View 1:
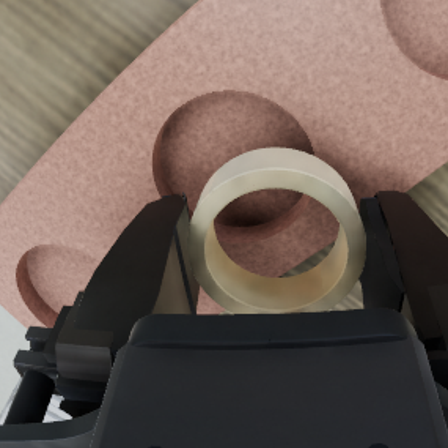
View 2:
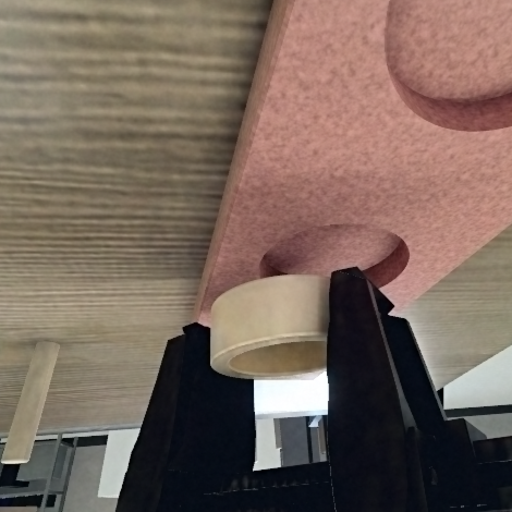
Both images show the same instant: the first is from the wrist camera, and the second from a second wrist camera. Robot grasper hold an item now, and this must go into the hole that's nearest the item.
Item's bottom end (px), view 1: (277, 223)
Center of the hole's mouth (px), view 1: (232, 172)
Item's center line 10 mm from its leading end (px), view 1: (276, 243)
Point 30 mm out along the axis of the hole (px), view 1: (218, 231)
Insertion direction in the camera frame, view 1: [0.03, -0.38, 0.92]
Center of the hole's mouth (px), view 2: (334, 268)
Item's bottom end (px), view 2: (286, 306)
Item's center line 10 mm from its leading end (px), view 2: (290, 341)
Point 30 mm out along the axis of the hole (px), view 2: (348, 369)
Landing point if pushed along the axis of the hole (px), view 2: (284, 270)
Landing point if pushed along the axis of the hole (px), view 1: (277, 202)
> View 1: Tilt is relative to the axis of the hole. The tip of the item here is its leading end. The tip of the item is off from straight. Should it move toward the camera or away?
toward
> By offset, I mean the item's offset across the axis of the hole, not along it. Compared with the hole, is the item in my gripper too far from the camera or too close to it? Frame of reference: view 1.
It's too far from the camera.
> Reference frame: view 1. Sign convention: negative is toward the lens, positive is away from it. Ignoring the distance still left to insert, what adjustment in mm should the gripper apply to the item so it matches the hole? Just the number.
-7
